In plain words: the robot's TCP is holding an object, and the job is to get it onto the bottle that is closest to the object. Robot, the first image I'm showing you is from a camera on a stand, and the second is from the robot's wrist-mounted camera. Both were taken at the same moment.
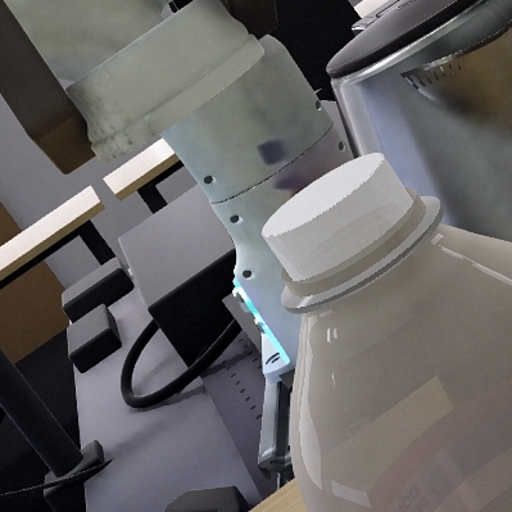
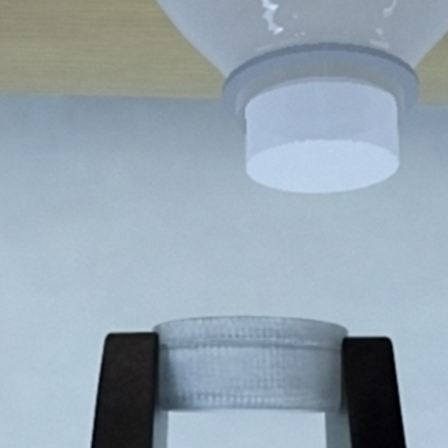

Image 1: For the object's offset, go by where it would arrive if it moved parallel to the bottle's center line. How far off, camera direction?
6 mm too close to the camera.

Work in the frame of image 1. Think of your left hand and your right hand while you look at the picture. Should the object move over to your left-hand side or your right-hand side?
It should move over to the right-hand side.

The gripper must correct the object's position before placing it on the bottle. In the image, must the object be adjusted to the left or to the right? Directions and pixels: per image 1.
To the right

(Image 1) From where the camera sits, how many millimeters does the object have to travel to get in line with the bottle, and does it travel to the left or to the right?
10 mm, to the right
